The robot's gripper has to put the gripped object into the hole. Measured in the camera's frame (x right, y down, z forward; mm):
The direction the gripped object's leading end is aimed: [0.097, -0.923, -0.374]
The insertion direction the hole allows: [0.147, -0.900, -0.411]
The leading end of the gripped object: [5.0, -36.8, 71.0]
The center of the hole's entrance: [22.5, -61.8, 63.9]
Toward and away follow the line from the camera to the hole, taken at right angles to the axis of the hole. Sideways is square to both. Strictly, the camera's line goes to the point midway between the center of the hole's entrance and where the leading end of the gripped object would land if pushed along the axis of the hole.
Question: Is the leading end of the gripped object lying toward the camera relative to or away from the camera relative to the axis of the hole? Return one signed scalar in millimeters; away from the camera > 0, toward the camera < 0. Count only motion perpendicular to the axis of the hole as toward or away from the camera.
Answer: -5.7
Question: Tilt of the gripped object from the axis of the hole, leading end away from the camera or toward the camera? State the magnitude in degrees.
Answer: away, 2 deg
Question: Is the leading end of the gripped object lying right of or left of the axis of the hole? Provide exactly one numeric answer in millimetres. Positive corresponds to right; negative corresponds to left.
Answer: -12.9
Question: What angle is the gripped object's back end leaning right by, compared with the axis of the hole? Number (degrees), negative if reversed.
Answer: +3
